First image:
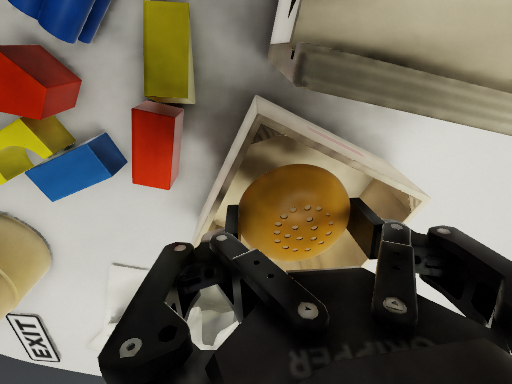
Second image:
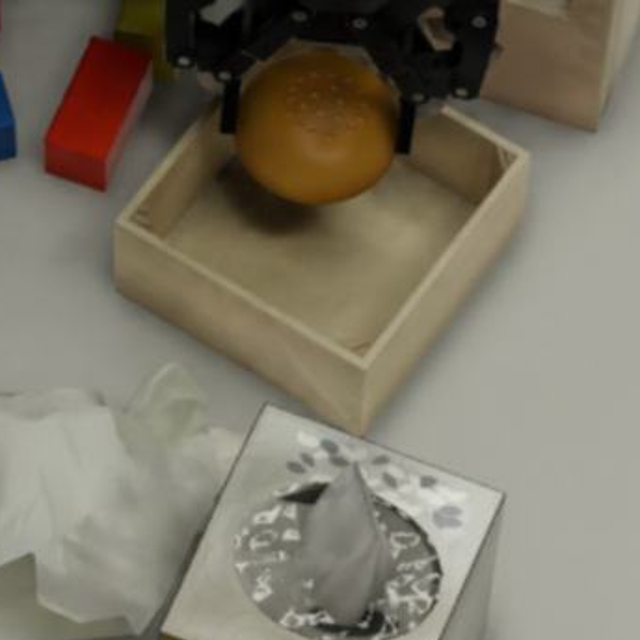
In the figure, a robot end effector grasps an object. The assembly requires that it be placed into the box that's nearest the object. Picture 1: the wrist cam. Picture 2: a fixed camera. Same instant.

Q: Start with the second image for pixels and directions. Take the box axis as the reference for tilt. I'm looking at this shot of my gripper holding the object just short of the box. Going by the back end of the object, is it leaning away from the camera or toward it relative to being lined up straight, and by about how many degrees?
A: Toward the camera, 3°
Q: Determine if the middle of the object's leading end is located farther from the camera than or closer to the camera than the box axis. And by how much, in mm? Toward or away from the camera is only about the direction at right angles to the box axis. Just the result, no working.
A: farther, 24 mm
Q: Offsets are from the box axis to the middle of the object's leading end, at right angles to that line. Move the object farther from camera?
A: No
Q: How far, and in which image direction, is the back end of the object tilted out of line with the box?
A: 3° to the right
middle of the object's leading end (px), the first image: (292, 213)
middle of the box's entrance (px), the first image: (299, 234)
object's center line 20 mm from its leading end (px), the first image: (298, 233)
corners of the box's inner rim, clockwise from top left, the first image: (262, 123), (421, 201), (323, 307), (192, 263)
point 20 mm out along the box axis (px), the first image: (303, 253)
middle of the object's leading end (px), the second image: (315, 130)
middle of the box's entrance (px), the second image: (324, 187)
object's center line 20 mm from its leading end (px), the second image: (319, 109)
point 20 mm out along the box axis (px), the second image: (326, 164)
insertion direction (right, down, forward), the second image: [-0.02, 0.47, 0.88]
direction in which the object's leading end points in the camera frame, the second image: [-0.06, 0.42, 0.90]
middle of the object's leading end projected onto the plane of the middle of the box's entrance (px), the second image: (315, 139)
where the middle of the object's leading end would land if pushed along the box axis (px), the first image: (291, 207)
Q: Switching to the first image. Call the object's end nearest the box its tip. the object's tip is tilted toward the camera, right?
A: yes
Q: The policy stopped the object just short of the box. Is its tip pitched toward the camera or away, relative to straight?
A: Its tip is pitched toward the camera.
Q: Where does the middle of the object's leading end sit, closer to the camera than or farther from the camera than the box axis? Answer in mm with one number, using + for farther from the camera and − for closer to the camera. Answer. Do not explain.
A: -25
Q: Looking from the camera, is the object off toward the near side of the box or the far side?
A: Near side
